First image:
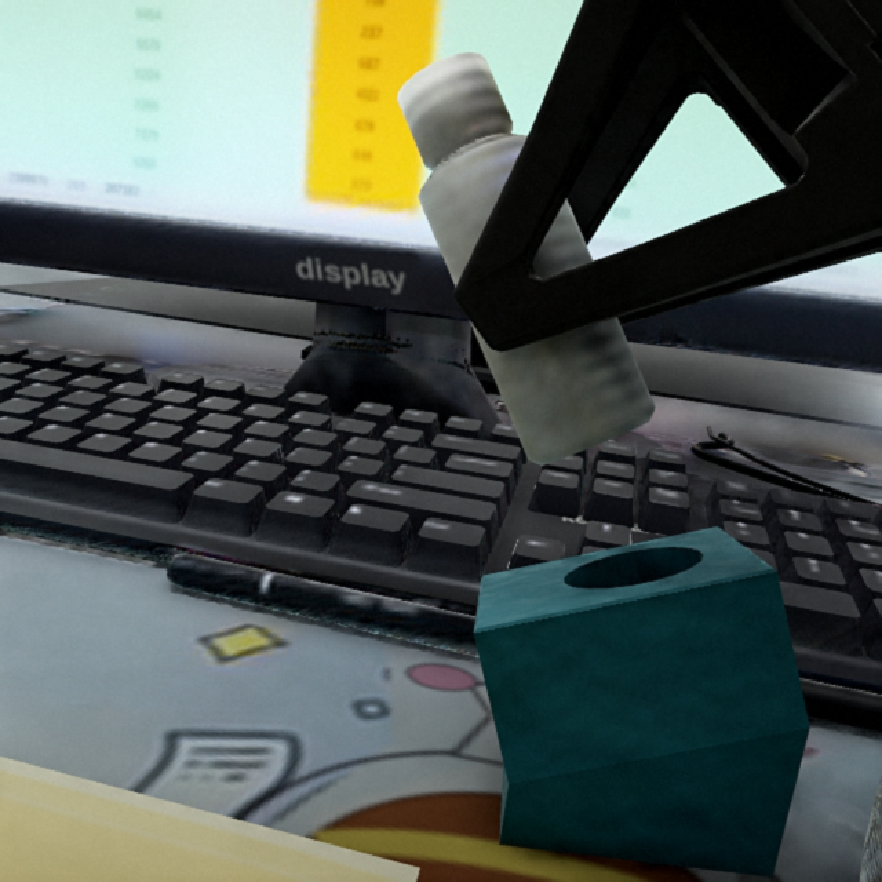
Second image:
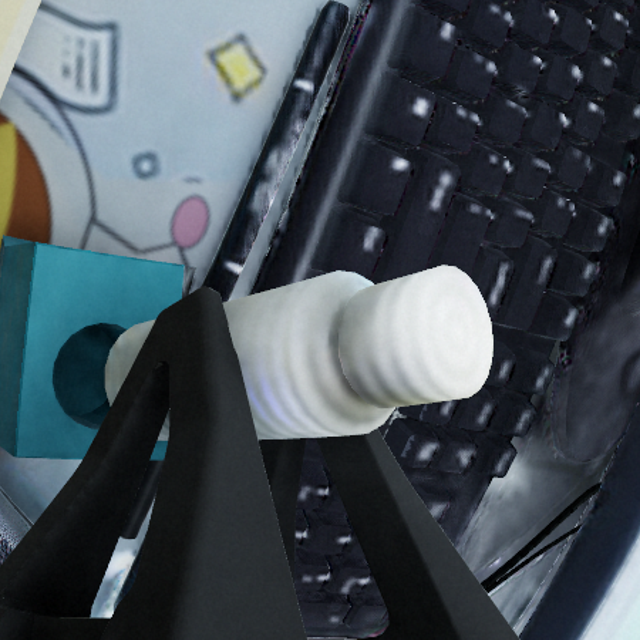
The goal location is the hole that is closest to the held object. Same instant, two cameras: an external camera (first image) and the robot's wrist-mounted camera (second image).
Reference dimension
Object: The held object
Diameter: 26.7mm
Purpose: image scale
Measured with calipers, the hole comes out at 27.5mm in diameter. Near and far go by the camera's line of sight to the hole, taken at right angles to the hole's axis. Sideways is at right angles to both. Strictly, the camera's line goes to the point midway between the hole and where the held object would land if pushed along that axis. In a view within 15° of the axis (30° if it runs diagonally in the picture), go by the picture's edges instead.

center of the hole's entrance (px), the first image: (632, 567)
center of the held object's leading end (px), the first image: (594, 443)
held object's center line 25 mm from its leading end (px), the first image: (545, 327)
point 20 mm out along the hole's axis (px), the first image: (610, 469)
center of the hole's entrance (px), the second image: (104, 376)
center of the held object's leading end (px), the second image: (153, 381)
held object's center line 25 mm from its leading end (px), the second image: (223, 372)
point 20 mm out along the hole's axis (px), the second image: (139, 386)
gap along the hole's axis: 2.57 cm
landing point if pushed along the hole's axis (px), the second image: (106, 369)
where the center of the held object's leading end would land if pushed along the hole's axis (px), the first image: (622, 568)

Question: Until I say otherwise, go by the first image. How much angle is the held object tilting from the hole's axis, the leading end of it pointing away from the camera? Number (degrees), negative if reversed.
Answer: -3

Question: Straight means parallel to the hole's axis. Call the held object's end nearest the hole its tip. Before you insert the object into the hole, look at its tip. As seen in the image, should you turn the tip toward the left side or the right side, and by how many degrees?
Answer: The left side, 10 degrees

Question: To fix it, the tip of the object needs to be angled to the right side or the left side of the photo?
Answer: It needs to be angled to the left side.
